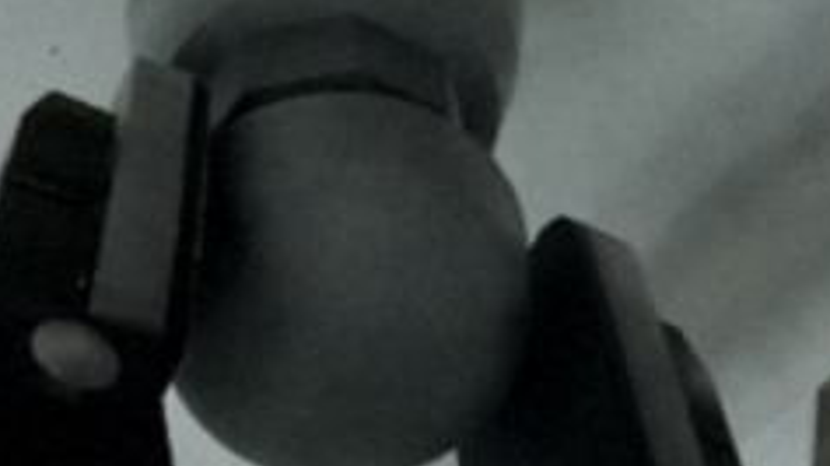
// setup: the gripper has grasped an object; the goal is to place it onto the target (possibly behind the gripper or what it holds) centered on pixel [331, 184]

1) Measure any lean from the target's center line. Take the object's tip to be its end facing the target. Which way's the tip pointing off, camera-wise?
Away from the camera.
